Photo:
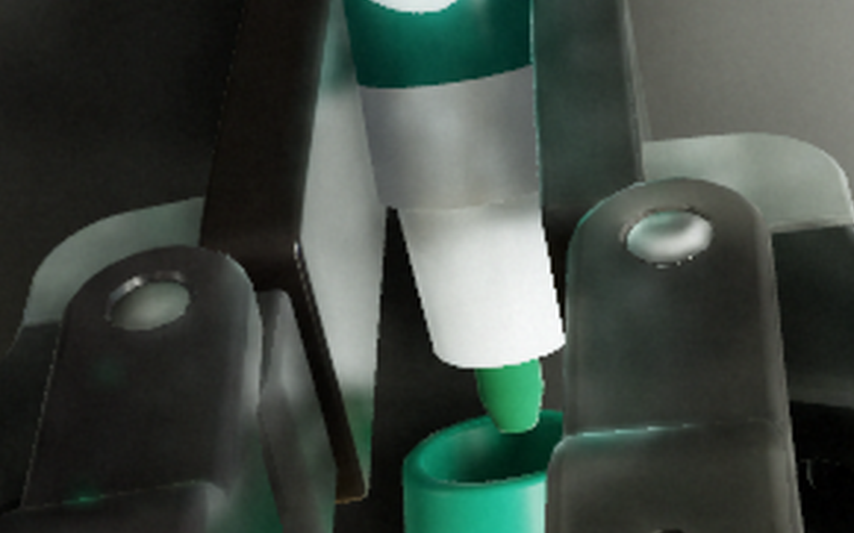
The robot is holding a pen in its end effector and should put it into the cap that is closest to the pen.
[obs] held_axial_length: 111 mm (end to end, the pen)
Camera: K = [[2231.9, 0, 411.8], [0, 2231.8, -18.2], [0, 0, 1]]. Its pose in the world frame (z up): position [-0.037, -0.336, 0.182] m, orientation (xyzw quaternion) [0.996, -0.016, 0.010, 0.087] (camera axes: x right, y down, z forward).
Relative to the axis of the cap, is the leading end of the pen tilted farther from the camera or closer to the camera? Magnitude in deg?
1 degree closer

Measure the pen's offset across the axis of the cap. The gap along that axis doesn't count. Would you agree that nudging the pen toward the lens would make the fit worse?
Yes

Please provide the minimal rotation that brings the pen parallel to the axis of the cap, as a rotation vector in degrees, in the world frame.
[1, 0, 0]

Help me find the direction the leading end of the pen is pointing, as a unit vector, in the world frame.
[0.13, -0.99, 0.02]

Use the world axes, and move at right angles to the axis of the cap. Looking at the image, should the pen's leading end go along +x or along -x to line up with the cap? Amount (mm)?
1.7 mm -x

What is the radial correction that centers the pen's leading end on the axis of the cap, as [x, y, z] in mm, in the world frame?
[-1.7, -0.2, -1.7]
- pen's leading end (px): (517, 427)
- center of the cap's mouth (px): (499, 448)
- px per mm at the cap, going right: 12.3
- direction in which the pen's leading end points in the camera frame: [0.16, 0.97, 0.16]
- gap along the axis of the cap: 2.3 mm
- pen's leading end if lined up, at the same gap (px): (495, 422)
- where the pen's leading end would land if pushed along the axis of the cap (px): (521, 453)
